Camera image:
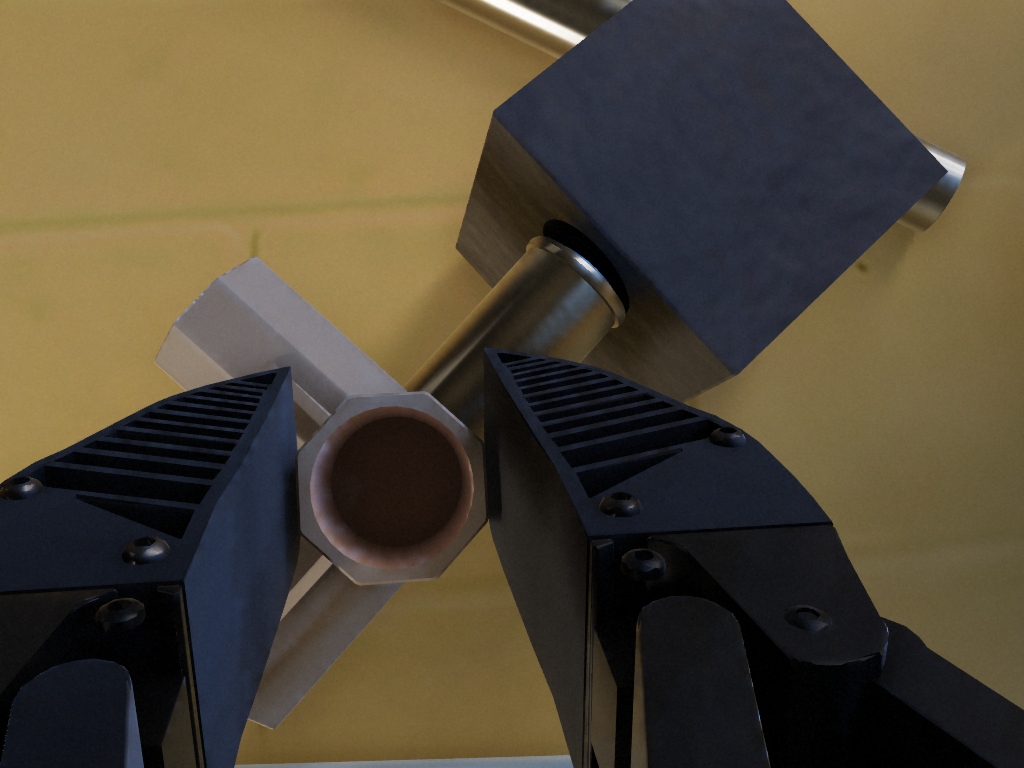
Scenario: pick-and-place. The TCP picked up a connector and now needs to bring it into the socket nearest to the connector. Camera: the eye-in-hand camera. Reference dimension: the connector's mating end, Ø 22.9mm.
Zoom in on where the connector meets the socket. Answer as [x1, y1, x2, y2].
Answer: [190, 100, 760, 670]
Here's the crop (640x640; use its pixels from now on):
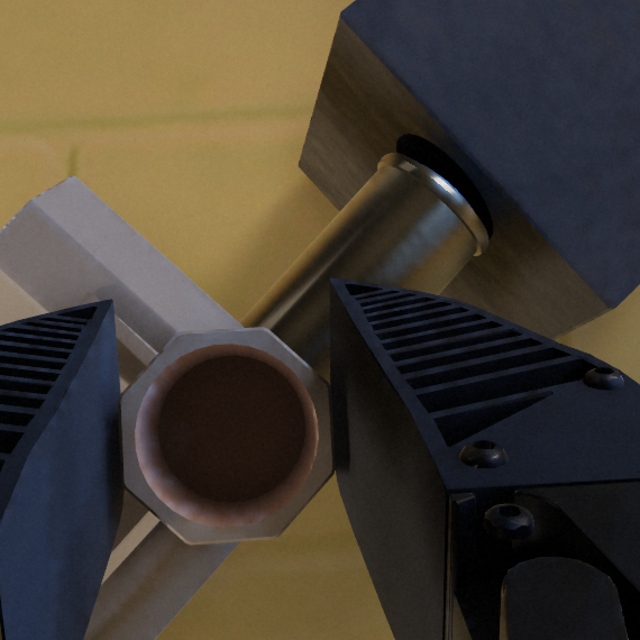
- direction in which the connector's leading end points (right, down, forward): [0.66, -0.74, 0.12]
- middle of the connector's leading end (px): (447, 188)
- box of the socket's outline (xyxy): [396, 134, 493, 242]
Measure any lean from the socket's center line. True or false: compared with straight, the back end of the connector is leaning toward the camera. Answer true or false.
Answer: false
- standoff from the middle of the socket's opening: 3 mm
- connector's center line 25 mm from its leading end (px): (348, 299)
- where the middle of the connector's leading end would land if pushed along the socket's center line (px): (459, 178)
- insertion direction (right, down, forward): [0.72, -0.65, 0.24]
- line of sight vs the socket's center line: 68.4°
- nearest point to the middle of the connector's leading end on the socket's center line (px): (432, 198)
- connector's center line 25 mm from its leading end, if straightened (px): (338, 284)
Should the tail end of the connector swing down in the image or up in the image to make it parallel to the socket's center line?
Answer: up
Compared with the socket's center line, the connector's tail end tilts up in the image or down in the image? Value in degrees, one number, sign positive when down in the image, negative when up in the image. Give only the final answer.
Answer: 6.7
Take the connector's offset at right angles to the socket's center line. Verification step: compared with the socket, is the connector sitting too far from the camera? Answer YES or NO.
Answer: NO
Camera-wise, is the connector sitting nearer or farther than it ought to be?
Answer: nearer
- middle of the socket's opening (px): (443, 189)
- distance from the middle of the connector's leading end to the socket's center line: 8 mm
